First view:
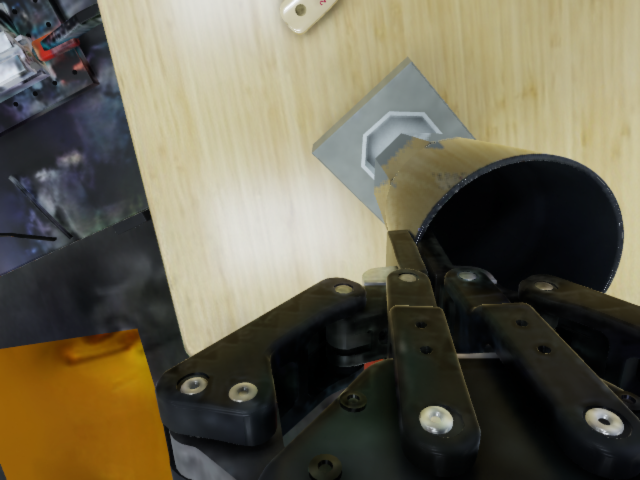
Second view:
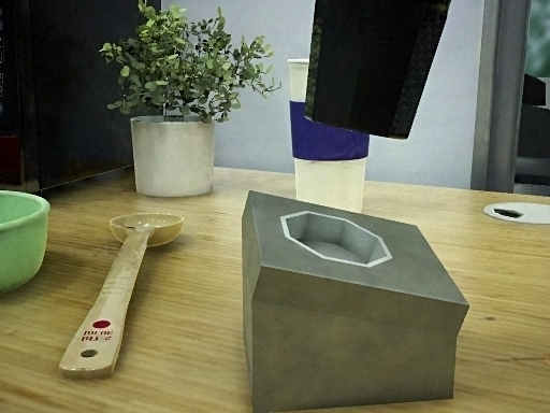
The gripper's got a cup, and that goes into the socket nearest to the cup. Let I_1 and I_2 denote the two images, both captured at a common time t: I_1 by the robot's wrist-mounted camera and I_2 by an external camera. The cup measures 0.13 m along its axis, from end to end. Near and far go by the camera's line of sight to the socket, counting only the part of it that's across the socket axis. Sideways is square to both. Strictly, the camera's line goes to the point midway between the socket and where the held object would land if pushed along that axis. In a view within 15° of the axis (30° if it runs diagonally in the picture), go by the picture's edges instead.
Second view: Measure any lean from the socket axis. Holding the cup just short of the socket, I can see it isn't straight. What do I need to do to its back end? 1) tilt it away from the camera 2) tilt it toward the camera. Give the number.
2
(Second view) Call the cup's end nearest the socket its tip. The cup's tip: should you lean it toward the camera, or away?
away
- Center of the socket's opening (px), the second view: [335, 237]
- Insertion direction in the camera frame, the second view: [-0.26, 0.90, 0.36]
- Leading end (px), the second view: [354, 128]
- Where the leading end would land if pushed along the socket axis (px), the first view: [402, 141]
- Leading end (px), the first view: [414, 174]
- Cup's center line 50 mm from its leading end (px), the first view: [441, 198]
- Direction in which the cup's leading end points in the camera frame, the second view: [-0.20, 0.96, 0.18]
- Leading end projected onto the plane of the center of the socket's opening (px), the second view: [322, 230]
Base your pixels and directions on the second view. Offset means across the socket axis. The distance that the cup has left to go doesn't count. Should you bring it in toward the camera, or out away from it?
In toward the camera
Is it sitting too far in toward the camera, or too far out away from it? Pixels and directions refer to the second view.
Too far out away from it
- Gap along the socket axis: 5.86 cm
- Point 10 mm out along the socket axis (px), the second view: [340, 220]
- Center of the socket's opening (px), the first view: [402, 152]
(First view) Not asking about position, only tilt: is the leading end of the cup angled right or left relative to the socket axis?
Left
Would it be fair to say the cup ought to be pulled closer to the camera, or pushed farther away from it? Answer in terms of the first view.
pushed
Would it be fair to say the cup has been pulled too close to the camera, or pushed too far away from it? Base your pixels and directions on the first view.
pulled
